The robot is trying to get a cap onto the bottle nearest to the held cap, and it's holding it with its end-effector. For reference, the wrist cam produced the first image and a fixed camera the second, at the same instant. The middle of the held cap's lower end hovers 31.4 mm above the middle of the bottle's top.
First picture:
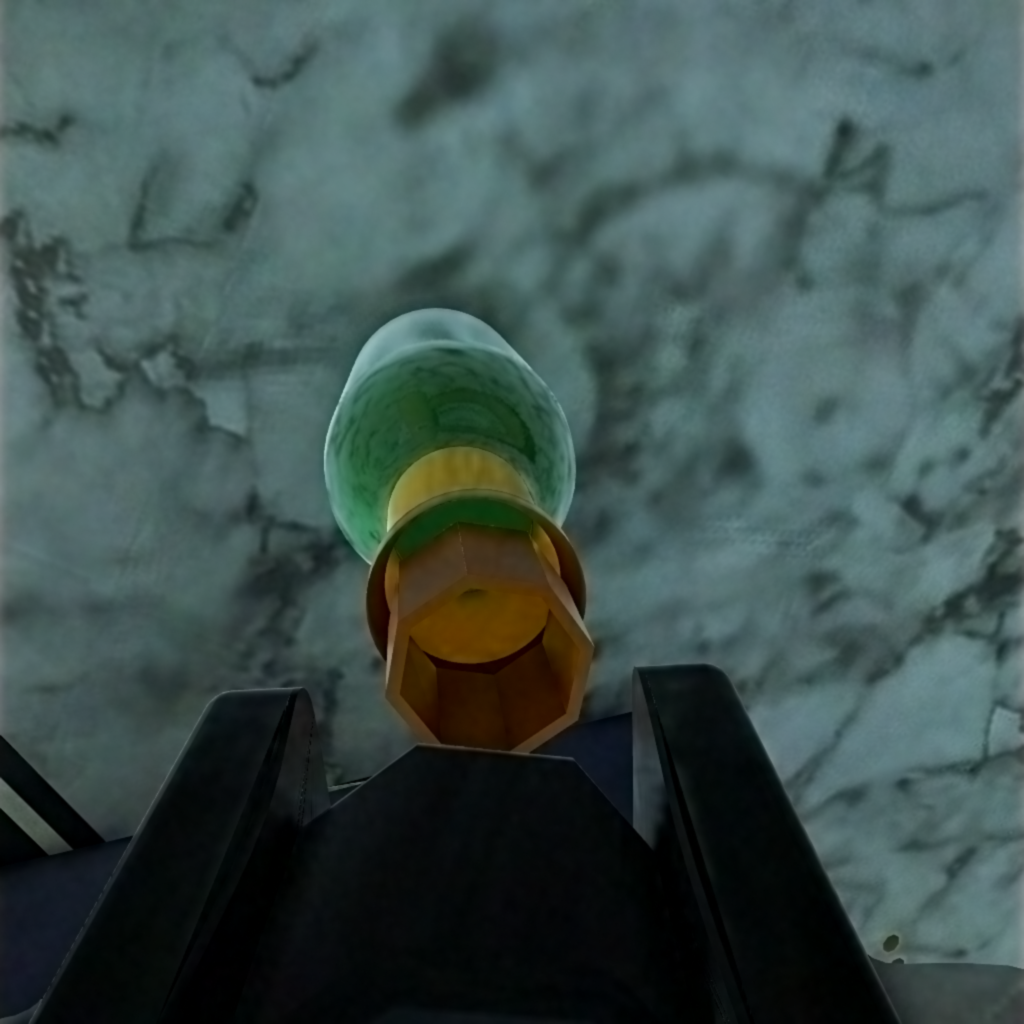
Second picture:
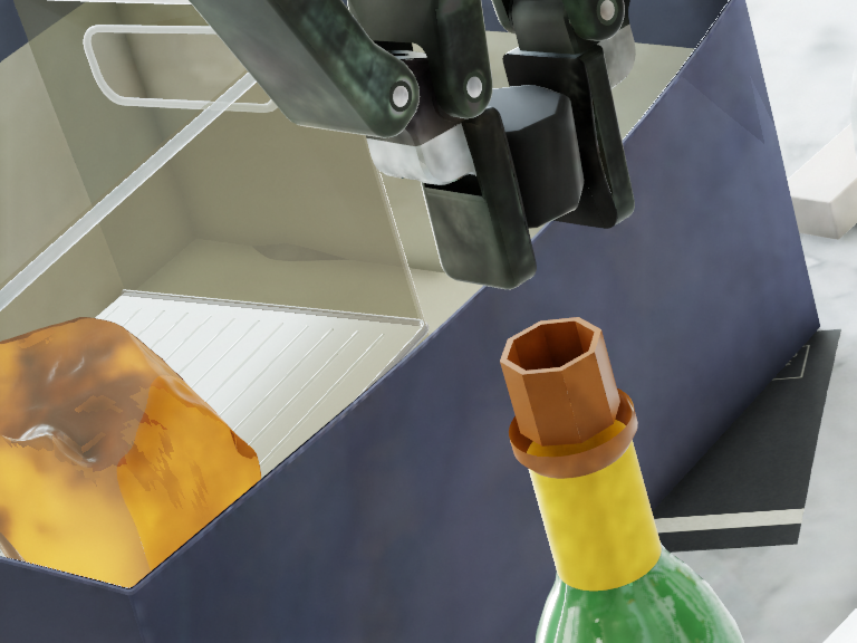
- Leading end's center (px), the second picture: x=521, y=205
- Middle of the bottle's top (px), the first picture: x=490, y=672
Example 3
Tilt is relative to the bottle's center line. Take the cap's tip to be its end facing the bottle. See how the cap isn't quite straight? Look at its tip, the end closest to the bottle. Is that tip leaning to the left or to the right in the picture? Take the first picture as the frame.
Right
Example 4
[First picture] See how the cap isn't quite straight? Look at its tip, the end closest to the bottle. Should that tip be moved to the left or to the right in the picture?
Left
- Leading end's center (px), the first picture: x=475, y=897
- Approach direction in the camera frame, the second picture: [0.25, 0.84, 0.49]
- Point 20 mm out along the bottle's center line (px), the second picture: x=528, y=263
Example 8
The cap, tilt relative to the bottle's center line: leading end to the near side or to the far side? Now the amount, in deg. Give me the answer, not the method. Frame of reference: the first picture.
1° to the far side
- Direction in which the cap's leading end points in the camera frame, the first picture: [-0.02, -0.27, 0.96]
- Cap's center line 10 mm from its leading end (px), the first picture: x=472, y=1009
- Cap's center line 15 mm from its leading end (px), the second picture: x=509, y=138
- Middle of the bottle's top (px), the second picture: x=550, y=345
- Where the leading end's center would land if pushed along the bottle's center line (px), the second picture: x=557, y=334
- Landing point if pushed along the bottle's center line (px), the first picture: x=453, y=690
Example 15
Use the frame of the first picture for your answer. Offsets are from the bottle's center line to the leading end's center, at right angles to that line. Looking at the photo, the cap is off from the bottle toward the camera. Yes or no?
No
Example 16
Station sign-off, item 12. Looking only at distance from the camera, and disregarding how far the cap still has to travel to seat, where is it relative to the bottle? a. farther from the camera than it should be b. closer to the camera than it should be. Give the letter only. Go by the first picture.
a
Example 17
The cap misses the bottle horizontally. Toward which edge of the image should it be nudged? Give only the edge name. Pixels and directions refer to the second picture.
left
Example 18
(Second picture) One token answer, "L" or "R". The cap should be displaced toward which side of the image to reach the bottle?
L
